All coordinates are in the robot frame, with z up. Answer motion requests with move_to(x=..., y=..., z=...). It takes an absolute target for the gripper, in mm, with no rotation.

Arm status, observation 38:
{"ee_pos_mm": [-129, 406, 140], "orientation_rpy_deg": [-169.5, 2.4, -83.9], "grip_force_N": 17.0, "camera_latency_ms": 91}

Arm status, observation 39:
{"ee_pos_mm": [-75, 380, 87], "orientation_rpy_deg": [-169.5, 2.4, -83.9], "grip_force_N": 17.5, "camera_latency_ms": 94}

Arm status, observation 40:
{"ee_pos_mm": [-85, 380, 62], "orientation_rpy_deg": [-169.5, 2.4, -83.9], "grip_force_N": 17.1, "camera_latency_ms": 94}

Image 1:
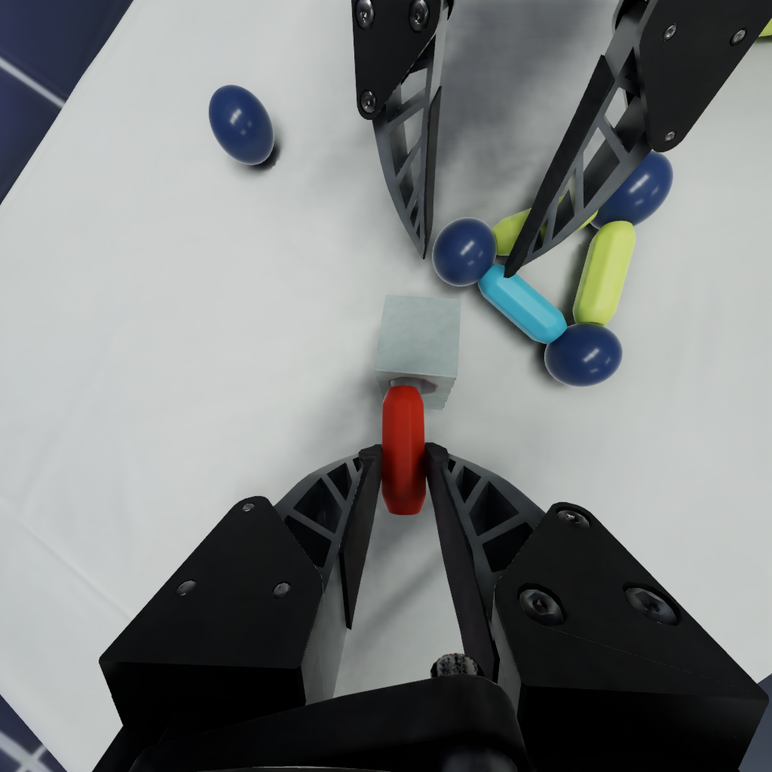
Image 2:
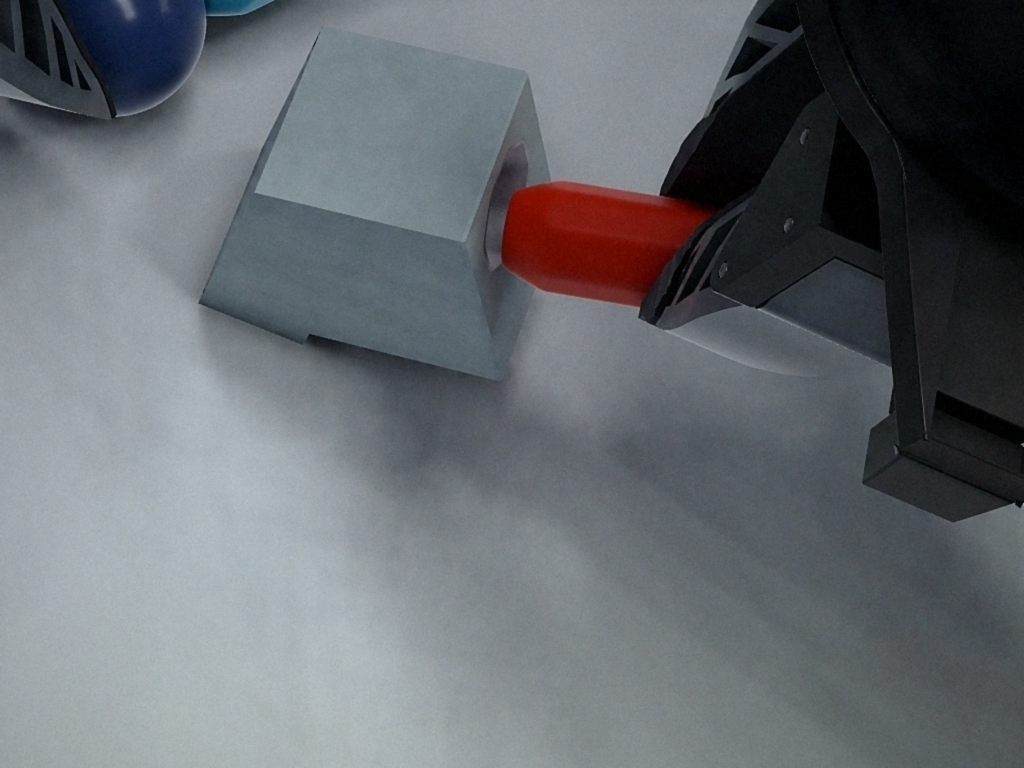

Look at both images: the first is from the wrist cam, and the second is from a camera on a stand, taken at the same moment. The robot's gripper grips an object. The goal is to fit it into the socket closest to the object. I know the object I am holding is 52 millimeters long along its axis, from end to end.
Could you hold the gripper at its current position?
move_to(x=-85, y=380, z=62)
